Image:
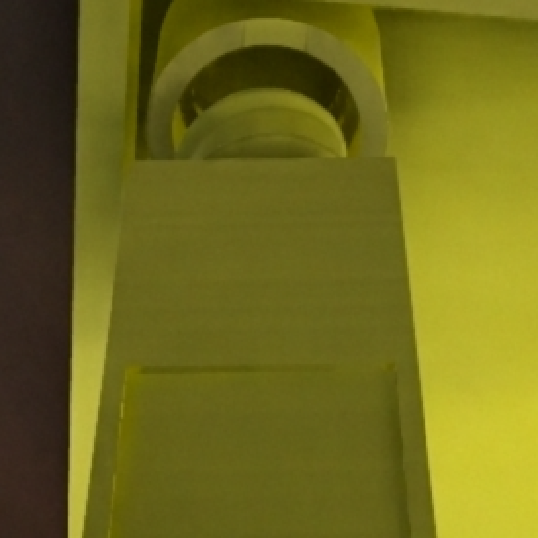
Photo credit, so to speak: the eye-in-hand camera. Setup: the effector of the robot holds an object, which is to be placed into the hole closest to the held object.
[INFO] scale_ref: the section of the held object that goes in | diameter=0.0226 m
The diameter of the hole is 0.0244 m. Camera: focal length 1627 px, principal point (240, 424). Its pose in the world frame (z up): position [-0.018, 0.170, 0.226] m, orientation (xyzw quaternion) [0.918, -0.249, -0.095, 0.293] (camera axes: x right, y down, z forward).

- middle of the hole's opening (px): (266, 134)
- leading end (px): (266, 153)
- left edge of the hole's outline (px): (171, 130)
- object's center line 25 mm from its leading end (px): (266, 265)
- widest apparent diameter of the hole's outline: 189 px
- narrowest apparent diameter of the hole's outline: 171 px
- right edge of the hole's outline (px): (361, 137)
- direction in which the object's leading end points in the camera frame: [0.01, -0.65, 0.76]
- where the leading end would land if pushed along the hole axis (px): (267, 137)
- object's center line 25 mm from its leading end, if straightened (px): (263, 249)

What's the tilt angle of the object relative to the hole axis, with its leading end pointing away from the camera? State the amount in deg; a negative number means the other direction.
-5

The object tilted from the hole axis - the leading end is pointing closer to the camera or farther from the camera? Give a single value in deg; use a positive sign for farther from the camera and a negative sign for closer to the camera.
-5

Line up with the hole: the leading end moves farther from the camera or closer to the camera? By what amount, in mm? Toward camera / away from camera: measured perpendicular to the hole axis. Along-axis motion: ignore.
0.4 mm closer

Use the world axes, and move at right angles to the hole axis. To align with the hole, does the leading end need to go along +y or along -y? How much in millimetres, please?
0.4 mm +y

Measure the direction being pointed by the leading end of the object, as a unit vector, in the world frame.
[0.03, 0.08, -1.00]

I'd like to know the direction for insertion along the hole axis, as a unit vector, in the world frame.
[0.00, 0.00, -1.00]

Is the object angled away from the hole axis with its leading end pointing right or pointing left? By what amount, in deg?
1° left
